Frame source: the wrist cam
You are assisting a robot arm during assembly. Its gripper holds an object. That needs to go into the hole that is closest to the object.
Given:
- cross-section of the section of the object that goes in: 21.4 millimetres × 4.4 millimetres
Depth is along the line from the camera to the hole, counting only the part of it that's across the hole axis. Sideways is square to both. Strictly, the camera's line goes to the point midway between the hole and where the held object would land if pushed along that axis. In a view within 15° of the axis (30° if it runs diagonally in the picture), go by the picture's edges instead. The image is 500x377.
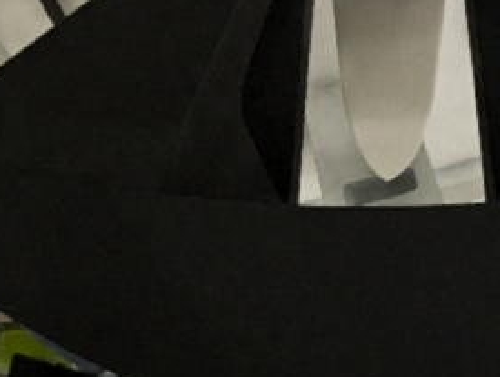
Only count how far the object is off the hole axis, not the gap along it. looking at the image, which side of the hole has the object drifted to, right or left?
right
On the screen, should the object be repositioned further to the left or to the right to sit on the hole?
It should be repositioned further to the left.
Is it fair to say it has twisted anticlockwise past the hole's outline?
No
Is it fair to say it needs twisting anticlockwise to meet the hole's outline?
Yes
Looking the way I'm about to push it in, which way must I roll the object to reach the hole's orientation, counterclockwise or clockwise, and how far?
Counterclockwise, 21°.
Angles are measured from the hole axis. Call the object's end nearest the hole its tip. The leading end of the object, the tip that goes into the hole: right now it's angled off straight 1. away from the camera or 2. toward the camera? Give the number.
1
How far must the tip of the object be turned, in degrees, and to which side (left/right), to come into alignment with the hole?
9 degrees, right
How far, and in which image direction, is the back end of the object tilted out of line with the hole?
9° to the right
